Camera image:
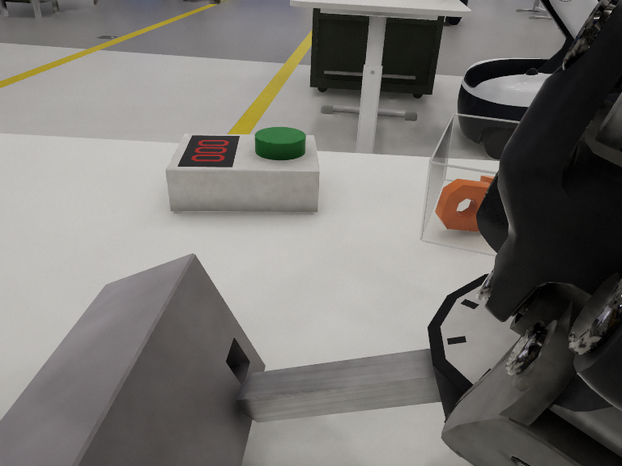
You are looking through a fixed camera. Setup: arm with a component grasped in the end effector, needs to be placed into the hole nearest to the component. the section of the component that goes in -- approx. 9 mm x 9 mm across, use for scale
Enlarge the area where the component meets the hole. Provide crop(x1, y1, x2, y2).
crop(170, 256, 380, 466)
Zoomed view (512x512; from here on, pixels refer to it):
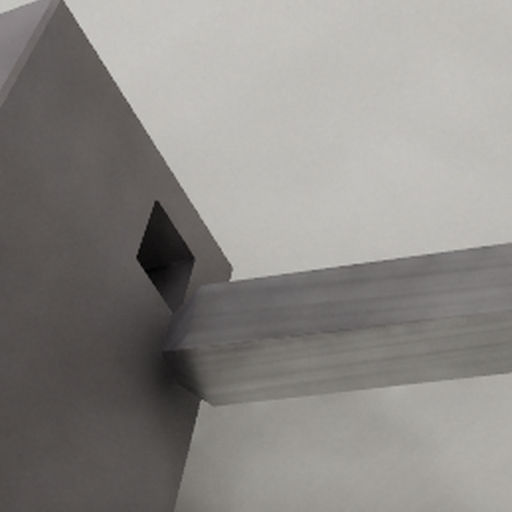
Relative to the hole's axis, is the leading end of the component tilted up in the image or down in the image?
up
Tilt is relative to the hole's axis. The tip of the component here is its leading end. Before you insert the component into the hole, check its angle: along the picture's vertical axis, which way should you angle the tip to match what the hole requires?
Down
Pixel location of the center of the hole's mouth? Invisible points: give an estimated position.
[166, 258]
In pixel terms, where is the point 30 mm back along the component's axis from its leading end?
[449, 314]
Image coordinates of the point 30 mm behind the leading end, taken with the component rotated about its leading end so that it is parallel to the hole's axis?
[436, 281]
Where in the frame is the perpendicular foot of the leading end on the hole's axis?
[170, 257]
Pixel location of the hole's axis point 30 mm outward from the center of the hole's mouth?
[417, 187]
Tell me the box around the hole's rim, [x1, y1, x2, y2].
[135, 197, 195, 320]
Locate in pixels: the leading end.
[172, 349]
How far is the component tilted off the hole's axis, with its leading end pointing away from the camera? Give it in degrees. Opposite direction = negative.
-4
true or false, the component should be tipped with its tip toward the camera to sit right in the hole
false
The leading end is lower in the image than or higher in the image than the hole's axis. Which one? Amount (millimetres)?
lower, 9.5 mm
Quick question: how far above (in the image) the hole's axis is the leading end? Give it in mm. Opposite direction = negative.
-9.5
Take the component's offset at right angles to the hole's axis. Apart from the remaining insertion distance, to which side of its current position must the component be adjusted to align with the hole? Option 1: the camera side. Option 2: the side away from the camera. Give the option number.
2
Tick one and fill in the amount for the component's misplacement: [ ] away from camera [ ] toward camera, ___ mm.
Toward camera, 4.0 mm
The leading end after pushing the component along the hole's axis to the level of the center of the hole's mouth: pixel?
[168, 350]
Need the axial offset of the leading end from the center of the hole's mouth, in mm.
0.5 mm
